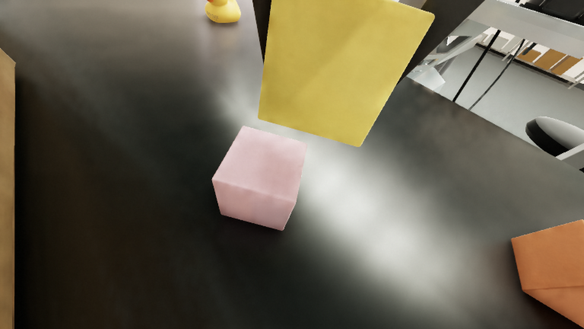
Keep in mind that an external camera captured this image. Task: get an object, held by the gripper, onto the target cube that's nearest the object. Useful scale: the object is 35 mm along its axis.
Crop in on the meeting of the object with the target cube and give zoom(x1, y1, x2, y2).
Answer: zoom(150, 0, 470, 320)
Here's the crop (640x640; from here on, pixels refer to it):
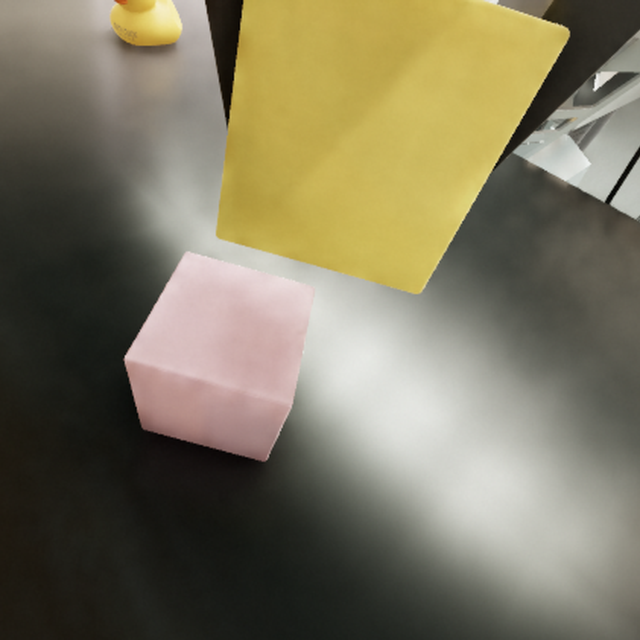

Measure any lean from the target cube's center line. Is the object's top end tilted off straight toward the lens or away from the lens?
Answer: Away from the lens, 11 degrees.

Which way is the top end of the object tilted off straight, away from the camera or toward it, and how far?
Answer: Away from the camera, 11 degrees

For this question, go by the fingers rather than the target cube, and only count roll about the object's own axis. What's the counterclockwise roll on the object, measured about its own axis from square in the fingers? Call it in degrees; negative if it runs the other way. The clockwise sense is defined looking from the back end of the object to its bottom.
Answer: 2

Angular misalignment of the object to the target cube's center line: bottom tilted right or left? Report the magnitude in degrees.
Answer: Left, 1°

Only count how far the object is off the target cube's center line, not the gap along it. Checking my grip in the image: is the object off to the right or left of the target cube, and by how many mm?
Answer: Right, 14.4 mm

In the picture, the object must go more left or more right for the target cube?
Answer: More left

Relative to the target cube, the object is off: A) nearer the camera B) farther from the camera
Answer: B

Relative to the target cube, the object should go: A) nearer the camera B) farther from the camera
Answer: A

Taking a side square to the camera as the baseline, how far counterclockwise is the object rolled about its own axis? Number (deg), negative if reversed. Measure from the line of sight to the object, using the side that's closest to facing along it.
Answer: 5
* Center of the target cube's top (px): (232, 317)
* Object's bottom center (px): (323, 225)
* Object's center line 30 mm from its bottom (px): (384, 38)
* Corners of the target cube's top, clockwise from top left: (185, 248), (317, 285), (293, 406), (119, 360)
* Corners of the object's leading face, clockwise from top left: (255, 174), (397, 216), (420, 297), (213, 239)
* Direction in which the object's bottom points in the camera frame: [-0.23, 0.74, 0.64]
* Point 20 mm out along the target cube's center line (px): (240, 248)
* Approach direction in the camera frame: [-0.19, 0.61, 0.77]

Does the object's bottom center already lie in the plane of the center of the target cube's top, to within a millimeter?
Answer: No
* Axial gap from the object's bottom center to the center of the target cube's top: 22.2 mm
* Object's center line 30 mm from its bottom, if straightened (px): (383, 42)
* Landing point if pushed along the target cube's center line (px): (299, 300)
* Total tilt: 11°
